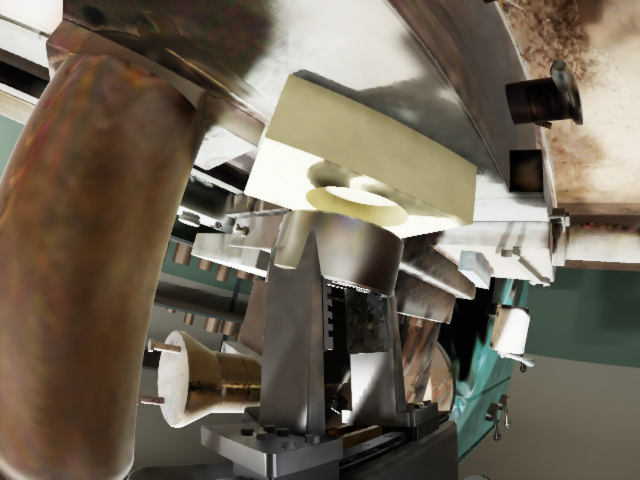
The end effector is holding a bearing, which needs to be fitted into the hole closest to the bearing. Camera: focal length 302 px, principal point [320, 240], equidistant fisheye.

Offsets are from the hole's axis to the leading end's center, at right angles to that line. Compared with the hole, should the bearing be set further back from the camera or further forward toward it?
Further back
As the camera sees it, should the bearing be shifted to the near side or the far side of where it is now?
the far side
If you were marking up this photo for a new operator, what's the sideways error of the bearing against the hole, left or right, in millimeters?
Left, 3.3 mm
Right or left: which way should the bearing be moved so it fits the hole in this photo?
right
